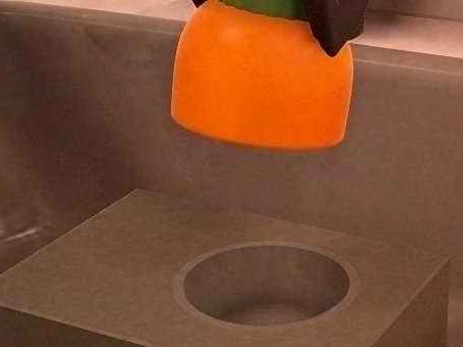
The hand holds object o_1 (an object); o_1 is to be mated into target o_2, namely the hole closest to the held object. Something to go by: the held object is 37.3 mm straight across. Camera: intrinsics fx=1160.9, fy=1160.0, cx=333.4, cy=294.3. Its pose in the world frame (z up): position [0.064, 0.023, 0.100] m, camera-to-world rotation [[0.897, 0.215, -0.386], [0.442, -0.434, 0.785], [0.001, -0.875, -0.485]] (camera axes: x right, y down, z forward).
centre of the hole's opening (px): (266, 282)
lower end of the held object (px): (256, 125)
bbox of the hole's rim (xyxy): [183, 245, 349, 325]
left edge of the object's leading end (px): (168, 113)
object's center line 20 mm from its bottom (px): (269, 30)
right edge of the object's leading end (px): (343, 136)
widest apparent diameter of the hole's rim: 167 px
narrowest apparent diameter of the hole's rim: 80 px
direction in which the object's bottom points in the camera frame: [-0.15, 0.92, 0.37]
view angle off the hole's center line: 62°
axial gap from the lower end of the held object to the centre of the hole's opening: 37.7 mm
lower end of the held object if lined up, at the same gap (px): (261, 125)
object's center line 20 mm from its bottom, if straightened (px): (253, 32)
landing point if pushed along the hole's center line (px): (262, 282)
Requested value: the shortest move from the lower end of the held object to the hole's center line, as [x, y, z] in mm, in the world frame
[1.0, 0.1, 0.0]
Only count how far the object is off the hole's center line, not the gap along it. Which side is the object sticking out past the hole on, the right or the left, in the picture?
left
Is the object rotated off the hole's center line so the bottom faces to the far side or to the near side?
near side
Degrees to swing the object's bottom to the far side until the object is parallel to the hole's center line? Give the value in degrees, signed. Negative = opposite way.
6
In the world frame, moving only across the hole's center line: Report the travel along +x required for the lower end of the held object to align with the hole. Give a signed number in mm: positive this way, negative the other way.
1.0
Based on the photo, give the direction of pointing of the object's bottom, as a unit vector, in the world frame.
[-0.08, -0.18, -0.98]
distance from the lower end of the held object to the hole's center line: 1.0 mm
